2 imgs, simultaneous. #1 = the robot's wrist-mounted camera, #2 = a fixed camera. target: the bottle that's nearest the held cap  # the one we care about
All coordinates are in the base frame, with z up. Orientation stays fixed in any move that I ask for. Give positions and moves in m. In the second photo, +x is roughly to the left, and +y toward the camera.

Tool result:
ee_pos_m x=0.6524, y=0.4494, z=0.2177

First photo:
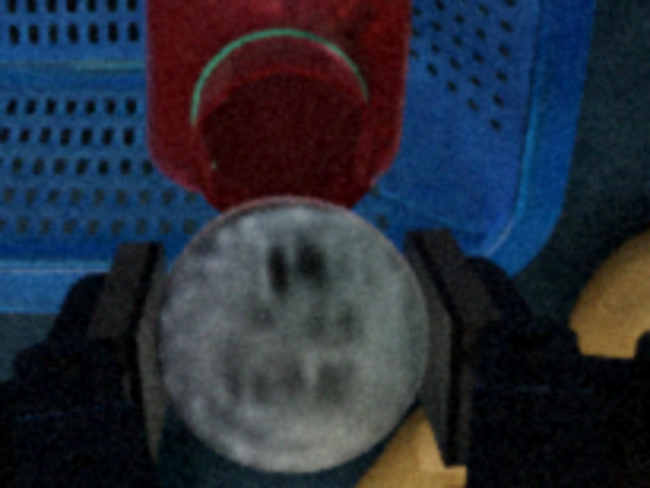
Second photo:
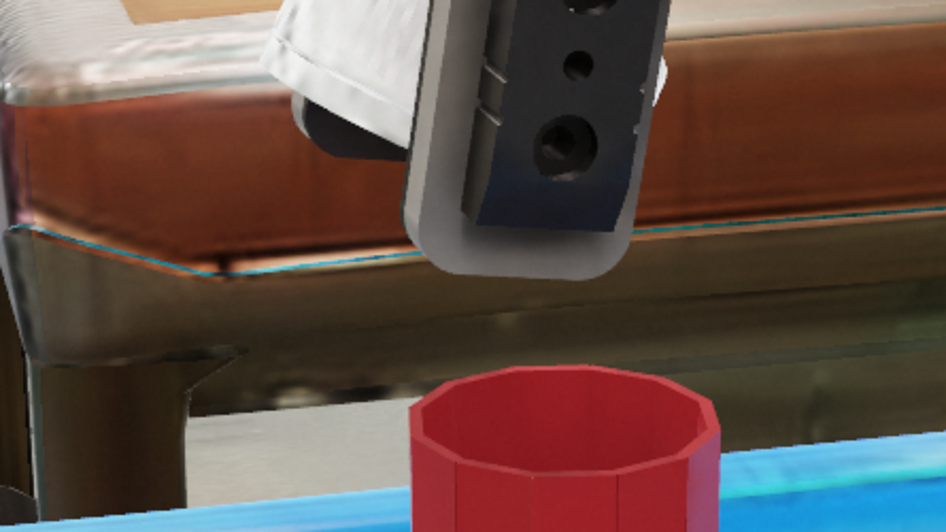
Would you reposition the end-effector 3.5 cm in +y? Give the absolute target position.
x=0.6524, y=0.4844, z=0.2177
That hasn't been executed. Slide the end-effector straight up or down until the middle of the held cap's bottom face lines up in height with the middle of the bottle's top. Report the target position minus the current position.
x=0.0000, y=0.0000, z=-0.0333
